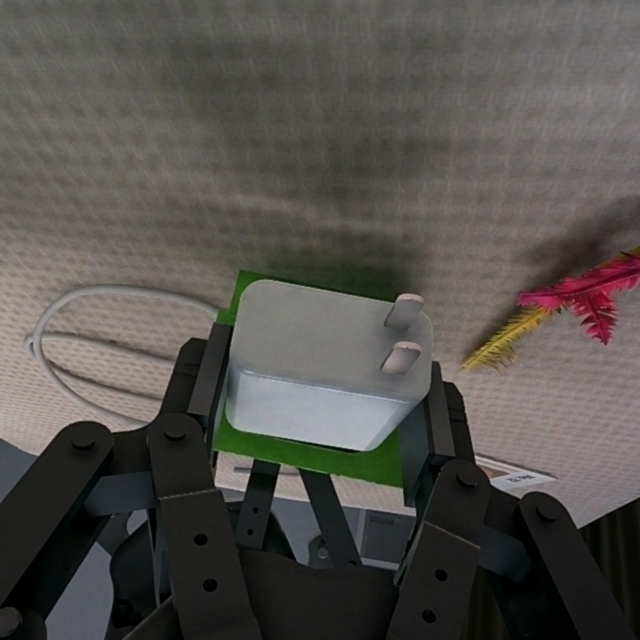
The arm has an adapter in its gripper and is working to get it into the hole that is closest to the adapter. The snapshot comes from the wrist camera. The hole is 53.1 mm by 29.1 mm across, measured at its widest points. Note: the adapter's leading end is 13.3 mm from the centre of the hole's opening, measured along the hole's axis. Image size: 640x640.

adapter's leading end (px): (307,401)
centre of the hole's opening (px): (306,402)
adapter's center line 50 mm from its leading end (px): (334,340)
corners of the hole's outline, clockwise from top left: (240,345), (389,376), (373,460), (221,428)
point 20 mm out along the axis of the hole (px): (308,400)
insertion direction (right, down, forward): [-0.05, 0.15, 0.99]
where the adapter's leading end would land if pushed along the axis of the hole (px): (306,402)
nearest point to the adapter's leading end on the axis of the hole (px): (307,401)
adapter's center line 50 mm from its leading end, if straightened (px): (314,396)
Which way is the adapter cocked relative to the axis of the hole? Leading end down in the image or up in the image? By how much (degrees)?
down, 16.8°
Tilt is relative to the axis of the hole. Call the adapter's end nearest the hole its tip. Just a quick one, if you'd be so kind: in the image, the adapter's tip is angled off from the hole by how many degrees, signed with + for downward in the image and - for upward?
+16.8°
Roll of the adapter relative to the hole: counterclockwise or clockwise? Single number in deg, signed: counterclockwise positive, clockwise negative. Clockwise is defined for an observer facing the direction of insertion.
2.7
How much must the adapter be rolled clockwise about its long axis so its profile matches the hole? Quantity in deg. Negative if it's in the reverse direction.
2.7
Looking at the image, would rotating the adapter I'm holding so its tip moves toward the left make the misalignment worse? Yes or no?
Yes
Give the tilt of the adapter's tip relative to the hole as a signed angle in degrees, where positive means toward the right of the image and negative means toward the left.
-6.0°
